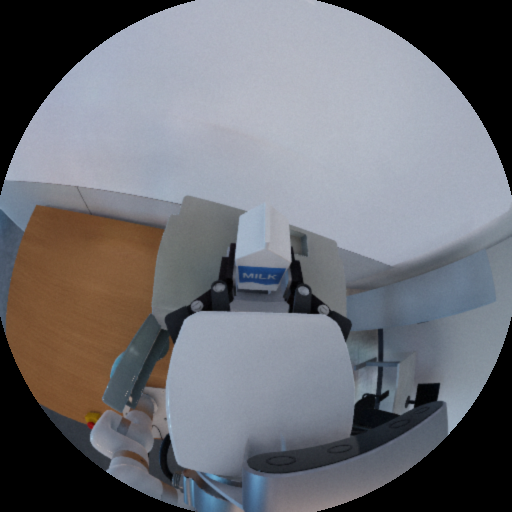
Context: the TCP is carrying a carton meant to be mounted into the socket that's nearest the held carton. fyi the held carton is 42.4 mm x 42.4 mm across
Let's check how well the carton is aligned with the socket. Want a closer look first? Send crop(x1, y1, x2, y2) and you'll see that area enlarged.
crop(200, 190, 330, 320)
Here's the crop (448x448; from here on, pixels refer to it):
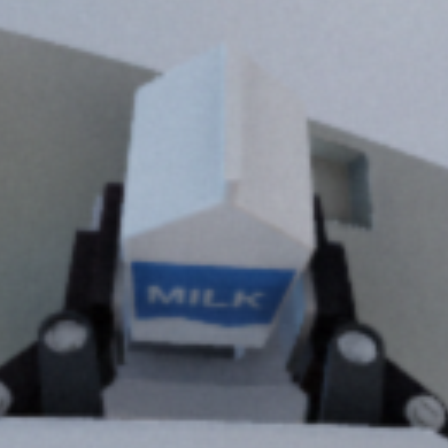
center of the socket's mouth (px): (180, 295)
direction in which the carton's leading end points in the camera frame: [-0.05, 0.46, 0.88]
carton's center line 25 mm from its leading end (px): (205, 251)
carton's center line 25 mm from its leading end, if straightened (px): (205, 246)

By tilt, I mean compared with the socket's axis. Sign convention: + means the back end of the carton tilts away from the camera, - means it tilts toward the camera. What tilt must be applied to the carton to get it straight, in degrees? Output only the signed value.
+4

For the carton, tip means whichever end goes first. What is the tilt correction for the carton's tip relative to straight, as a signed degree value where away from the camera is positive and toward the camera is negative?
-4°
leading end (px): (200, 284)

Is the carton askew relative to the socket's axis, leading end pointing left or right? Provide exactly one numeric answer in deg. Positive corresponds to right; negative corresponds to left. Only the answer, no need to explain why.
-1
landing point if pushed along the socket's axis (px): (198, 298)

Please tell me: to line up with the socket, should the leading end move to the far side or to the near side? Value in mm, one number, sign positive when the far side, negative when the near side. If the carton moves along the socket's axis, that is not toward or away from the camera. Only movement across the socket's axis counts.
0

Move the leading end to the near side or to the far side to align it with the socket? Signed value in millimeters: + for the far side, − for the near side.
0

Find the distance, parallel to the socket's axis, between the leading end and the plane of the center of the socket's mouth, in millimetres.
Unclear from this far: roughly 0 to 20 mm. A closer look would settle it.
